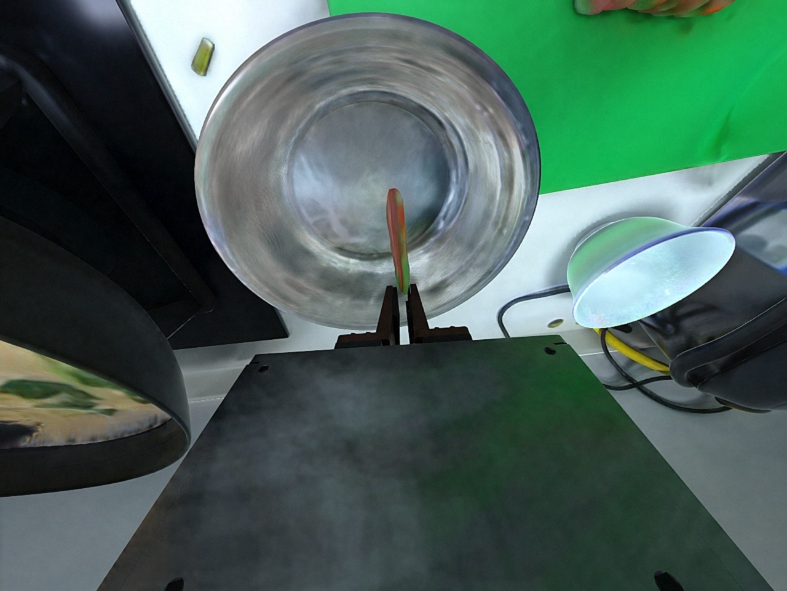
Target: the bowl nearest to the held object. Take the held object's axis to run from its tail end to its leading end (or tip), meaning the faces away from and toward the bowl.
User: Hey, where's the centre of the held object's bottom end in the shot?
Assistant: (392, 239)
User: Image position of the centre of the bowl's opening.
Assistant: (378, 239)
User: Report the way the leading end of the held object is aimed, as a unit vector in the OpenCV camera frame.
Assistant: [-0.28, -0.66, 0.70]
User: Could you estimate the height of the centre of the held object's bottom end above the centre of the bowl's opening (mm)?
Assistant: 5.1
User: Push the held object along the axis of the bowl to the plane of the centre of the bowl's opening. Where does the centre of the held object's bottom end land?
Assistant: (391, 234)
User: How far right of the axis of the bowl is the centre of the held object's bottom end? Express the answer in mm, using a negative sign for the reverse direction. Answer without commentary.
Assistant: 9.3
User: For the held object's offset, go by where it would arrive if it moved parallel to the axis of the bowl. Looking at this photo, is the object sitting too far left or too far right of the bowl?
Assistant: It's sitting too far right.
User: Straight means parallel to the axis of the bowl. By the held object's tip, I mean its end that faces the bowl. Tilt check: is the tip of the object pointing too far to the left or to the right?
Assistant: left
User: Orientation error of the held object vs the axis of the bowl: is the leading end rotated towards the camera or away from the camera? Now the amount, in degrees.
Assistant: 3° away
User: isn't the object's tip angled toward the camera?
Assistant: no
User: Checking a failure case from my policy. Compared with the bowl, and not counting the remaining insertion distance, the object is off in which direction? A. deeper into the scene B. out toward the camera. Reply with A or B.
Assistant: B
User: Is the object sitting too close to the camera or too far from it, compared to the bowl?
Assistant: Too close
